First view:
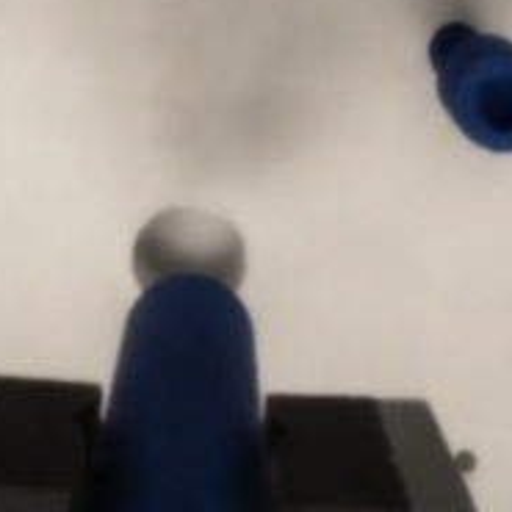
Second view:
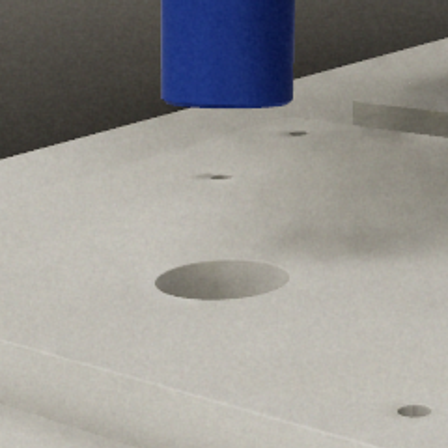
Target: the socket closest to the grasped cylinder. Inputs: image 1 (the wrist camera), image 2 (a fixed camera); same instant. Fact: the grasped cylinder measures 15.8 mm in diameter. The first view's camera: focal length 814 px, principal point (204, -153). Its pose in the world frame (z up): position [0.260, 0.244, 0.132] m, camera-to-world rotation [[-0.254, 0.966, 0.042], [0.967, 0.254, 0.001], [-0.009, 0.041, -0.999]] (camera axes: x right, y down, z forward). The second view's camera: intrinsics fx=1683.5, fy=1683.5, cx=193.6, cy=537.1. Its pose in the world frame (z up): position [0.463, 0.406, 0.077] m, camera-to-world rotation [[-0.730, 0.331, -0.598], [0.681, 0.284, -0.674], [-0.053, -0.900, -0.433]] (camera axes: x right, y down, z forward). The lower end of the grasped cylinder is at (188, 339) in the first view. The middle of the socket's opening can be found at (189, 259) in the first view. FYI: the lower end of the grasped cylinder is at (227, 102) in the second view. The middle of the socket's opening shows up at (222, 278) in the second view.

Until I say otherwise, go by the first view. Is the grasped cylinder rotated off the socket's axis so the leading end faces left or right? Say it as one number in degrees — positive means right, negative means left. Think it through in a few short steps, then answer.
Leading end at (188, 339)
20 mm back along its center line: (181, 448)
If it were straight, that would be at (182, 474)
The difference has a component of 2.8 px left
At about 10.43 px/mm, that's 2.8 / 10.43 = 0.3 mm
Its tail end leans asin(0.3 / 20) = 1° that way, so its leading end points right
So: 1
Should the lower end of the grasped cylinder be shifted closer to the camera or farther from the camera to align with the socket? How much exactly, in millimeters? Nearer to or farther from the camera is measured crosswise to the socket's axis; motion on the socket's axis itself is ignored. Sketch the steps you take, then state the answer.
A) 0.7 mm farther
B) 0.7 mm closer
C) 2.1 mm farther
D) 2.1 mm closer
The first view: leading end at (188, 339), socket at (189, 259)
The second view: leading end at (227, 102), socket at (222, 278)
Let g be the gap along the axis, d the offset away from the first view's camera, and s the offset to the right in the first view
s ≈ 0.5 mm
In the first view it looks 8.6 mm out along the axis: 0.49 g + 0.87 d = 8.6
In the second view it looks 20.8 mm out along the axis: 0.96 g - 0.24 d - 0.17 s = 20.8
Solving: g = 21.2 mm, d = -2.1 mm
So: C
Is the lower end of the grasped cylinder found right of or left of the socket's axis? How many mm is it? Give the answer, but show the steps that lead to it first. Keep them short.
Leading end at (188, 339), socket at (189, 259)
Gap along the axis ≈ 21.3 mm
Pushed straight in, it lands at (193, 246)
Its miss has a component of 3.2 px right
Scale that way ≈ 6.82 px/mm
Offset = 3.2 / 6.82 = 0.5 mm
So: 0.5 mm right
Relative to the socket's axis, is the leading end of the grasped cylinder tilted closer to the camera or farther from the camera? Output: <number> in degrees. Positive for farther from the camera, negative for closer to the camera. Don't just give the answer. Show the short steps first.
Leading end at (188, 339)
20 mm back along its center line: (181, 448)
If it were straight, that would be at (182, 474)
The difference has a component of 24.4 px closer to the camera
At about 10.1 px/mm, that's 24.4 / 10.1 = 2.4 mm
Its tail end leans asin(2.4 / 20) = 7° that way, so its leading end points farther from the camera
So: 7
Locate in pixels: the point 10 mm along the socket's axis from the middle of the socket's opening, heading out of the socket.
(187, 300)
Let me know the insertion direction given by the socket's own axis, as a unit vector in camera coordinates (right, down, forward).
[0.01, -0.04, 1.00]
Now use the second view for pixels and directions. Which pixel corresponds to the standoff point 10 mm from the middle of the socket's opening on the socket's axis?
(218, 199)
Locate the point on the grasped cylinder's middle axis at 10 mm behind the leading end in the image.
(228, 15)
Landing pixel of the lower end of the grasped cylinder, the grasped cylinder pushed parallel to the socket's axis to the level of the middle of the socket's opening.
(234, 274)
